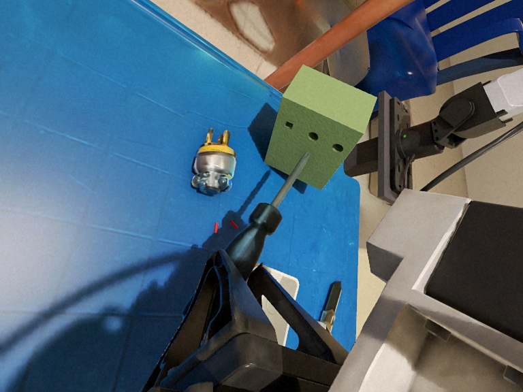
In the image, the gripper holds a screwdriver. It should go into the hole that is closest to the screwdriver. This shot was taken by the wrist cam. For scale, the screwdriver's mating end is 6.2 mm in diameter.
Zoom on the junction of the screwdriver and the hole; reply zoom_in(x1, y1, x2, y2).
zoom_in(260, 110, 360, 210)
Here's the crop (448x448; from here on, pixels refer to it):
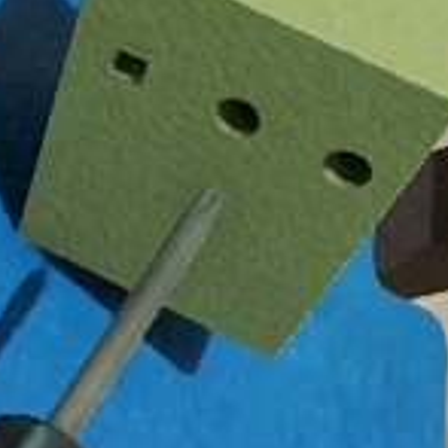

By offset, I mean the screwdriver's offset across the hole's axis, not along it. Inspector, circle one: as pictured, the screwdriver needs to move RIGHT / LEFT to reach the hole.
Left

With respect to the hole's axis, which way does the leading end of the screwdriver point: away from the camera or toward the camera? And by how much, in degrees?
away, 1°

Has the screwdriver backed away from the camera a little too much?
Yes

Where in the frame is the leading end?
(218, 187)

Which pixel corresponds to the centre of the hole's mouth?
(236, 118)

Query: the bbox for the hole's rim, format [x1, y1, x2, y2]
[212, 98, 260, 137]

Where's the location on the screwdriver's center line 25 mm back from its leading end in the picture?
(162, 273)

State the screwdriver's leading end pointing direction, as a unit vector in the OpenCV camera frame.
[0.50, -0.72, 0.48]

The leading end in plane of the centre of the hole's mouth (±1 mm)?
no

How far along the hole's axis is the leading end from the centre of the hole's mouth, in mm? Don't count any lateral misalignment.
16.4 mm

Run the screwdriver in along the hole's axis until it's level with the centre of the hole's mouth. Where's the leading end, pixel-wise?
(246, 131)

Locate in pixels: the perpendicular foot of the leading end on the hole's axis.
(208, 173)
